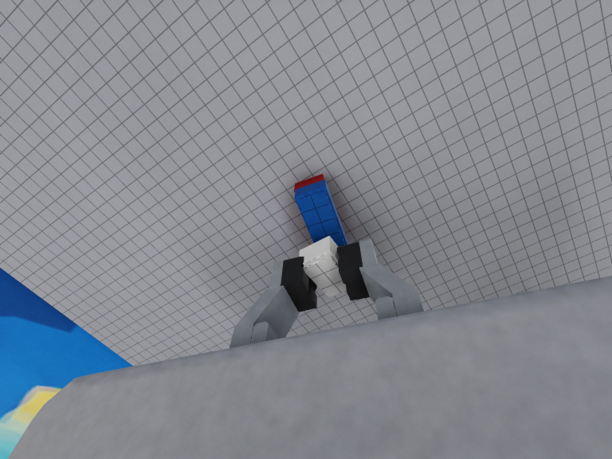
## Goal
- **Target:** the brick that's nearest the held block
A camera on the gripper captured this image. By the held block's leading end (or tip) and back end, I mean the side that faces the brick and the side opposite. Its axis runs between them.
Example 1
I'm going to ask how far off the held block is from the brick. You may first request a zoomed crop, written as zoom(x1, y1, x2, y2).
zoom(250, 150, 430, 330)
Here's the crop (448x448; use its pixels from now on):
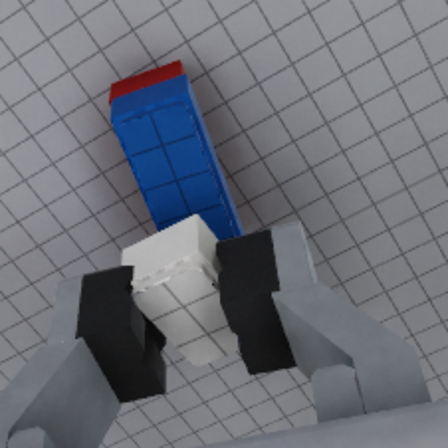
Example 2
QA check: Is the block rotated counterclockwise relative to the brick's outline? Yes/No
Yes
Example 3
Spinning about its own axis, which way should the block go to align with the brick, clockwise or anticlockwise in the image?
It should go clockwise.
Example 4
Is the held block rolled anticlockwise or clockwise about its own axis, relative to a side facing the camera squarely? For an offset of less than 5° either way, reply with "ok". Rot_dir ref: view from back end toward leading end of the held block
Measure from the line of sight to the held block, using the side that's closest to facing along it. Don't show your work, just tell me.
anticlockwise
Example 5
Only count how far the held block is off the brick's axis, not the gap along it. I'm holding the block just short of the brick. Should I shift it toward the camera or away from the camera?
I should shift it toward the camera.
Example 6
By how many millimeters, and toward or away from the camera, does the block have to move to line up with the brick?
3.2 mm toward the camera.
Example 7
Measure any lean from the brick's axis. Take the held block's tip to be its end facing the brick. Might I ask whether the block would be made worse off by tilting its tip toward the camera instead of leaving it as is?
Yes
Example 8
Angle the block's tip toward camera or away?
away
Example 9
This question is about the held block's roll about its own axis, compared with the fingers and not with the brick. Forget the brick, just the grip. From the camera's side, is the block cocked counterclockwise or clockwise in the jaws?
counterclockwise
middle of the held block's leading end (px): x=194, y=274
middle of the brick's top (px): x=190, y=214
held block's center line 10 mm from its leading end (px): x=195, y=313
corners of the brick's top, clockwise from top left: x=115, y=125, x=185, y=101, x=256, y=292, x=194, y=310
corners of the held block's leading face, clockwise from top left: x=121, y=250, x=197, y=213, x=263, y=296, x=191, y=328
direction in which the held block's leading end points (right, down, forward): [0.03, -0.61, 0.79]
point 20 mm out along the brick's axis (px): x=193, y=272
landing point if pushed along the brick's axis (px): x=191, y=227
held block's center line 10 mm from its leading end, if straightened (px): x=196, y=307
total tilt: 8°
